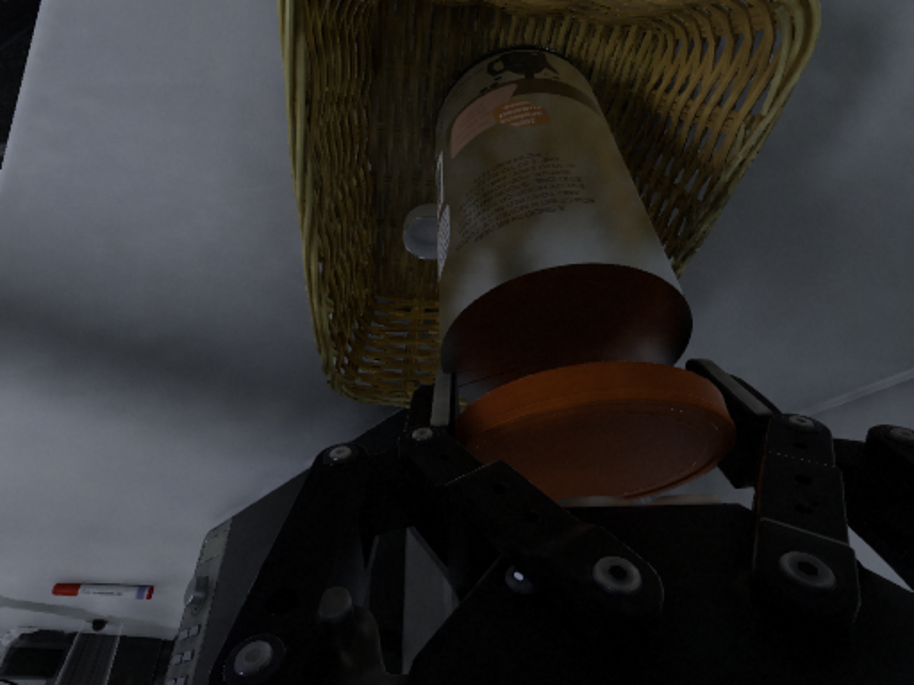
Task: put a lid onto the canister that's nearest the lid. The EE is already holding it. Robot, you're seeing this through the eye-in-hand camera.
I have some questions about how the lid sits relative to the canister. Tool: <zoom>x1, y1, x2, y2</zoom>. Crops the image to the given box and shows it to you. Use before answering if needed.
<zoom>360, 140, 820, 600</zoom>
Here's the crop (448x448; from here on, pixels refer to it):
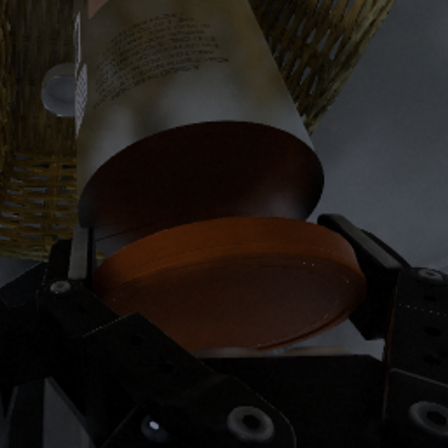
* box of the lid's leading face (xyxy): [87, 215, 354, 333]
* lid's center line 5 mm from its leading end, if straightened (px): (219, 302)
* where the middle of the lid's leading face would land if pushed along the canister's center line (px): (204, 232)
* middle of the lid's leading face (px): (215, 286)
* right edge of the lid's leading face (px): (353, 266)
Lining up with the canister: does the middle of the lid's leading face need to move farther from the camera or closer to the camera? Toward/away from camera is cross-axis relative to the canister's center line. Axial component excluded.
closer
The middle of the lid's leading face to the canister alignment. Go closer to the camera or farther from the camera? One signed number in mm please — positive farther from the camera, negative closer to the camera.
-12.6
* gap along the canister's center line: 19.6 mm
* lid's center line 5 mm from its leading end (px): (218, 302)
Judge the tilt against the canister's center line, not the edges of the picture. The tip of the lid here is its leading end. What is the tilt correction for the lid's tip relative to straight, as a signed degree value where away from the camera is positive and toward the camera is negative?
+3°
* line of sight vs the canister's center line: 54 degrees
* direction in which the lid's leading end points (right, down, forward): [-0.03, -0.81, 0.59]
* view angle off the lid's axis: 66 degrees
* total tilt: 3 degrees
